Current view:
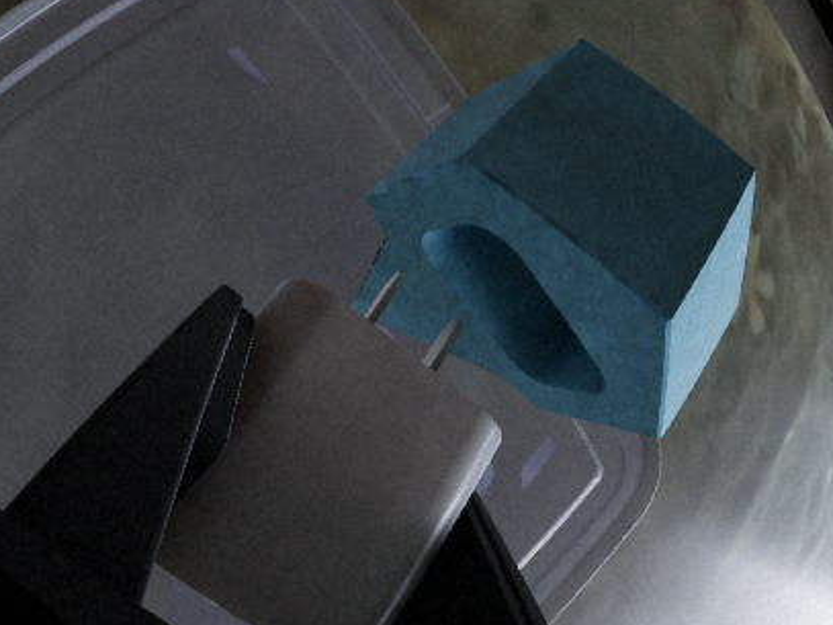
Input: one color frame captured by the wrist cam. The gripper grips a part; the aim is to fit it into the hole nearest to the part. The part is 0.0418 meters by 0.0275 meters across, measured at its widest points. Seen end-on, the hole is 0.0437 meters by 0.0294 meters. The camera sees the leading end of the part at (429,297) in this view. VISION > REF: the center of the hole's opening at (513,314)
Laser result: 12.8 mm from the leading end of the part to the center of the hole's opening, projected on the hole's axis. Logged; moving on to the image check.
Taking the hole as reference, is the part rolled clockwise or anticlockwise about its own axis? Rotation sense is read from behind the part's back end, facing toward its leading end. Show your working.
Across its leading end, its midline runs from (396,272) to (460,323)
Matched to the hole, that would run from (401,269) to (455,324)
So it's rolled about 13° anticlockwise
Answer: anticlockwise
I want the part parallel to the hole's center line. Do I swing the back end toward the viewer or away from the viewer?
away
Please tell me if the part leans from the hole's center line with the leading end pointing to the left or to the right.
left
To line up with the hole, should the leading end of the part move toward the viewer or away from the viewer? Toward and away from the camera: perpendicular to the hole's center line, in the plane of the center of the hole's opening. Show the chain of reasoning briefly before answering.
Leading end at (429,297), hole at (513,314)
Gap along the axis ≈ 12.8 mm
Pushed straight in, it lands at (473,248)
Its miss has a component of 24.4 px toward the viewer
Scale that way ≈ 2.33 px/mm
Offset = 24.4 / 2.33 = 10.5 mm
Answer: away
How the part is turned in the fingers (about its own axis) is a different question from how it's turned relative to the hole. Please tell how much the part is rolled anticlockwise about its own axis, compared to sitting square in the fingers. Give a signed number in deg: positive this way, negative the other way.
10
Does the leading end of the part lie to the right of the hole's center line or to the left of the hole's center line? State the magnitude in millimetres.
left, 13.5 mm
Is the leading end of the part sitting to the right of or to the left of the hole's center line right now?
left
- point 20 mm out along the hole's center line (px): (449,391)
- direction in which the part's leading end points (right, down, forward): [0.54, -0.79, 0.30]
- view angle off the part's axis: 62°
